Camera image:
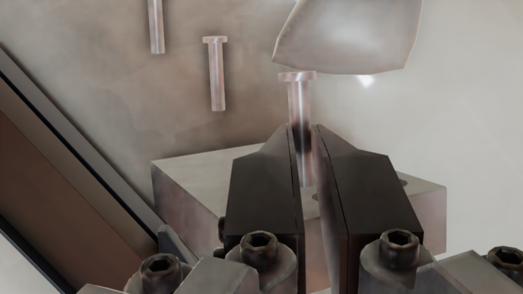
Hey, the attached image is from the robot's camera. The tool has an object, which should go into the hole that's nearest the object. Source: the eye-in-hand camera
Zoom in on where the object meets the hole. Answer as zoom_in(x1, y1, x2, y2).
zoom_in(220, 40, 410, 230)
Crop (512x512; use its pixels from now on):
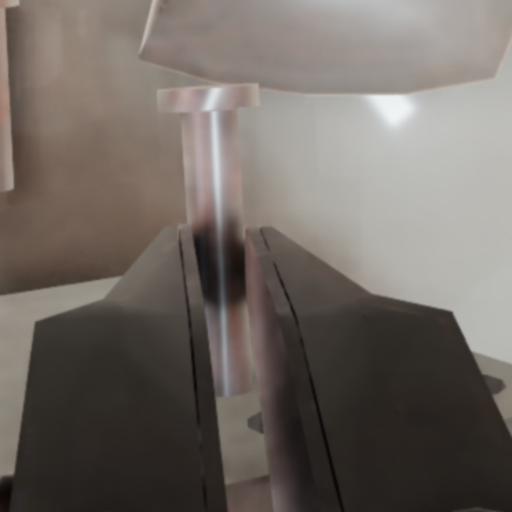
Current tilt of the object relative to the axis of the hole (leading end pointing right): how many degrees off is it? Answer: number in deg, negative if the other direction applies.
0
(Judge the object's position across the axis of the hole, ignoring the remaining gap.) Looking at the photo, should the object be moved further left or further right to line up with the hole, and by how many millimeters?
Further right, 6.8 mm
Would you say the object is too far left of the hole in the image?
Yes
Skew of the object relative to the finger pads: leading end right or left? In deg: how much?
2 degrees right
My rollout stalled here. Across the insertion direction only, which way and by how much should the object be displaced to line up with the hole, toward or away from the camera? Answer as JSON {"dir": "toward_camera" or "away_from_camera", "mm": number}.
{"dir": "away_from_camera", "mm": 2.2}
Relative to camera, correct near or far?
Far
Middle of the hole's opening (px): (295, 421)
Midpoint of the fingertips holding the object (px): (216, 246)
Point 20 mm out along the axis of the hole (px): (287, 227)
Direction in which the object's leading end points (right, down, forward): [0.07, 0.98, 0.17]
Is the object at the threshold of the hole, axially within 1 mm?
No
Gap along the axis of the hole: 4.2 mm
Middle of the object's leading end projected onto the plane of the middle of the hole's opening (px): (227, 430)
